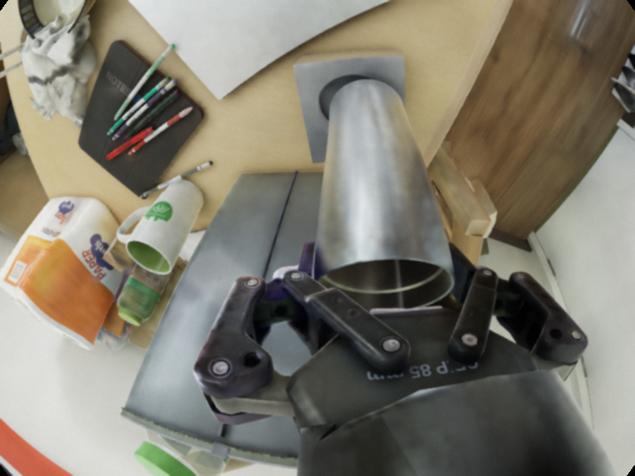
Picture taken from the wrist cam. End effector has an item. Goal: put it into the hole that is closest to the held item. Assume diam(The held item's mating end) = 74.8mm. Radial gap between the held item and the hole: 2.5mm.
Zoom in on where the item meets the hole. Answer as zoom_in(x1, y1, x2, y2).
zoom_in(110, 0, 490, 380)
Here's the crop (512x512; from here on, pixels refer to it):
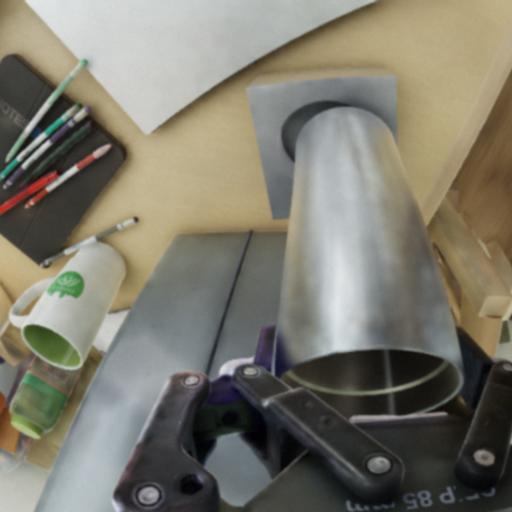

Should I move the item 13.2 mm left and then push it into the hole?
Not yet. Tilt the item's back end 9° towards the camera, pivoting on its leading end. Then make that move, and guide it straight in.

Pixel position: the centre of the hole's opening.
[328, 149]

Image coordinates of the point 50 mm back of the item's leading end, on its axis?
[350, 187]

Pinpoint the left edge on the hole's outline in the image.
[277, 153]

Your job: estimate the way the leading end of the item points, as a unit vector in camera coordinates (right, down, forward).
[0.07, -0.84, 0.55]

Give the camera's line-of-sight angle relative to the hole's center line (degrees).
21°

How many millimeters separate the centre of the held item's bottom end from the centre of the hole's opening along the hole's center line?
Hard to tell at this size: about 1 to 31 mm. A closer look would settle it.

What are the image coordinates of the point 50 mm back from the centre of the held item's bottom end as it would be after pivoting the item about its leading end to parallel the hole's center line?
[349, 177]

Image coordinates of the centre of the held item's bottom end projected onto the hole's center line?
[328, 152]

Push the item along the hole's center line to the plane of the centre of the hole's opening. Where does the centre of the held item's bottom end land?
[345, 147]
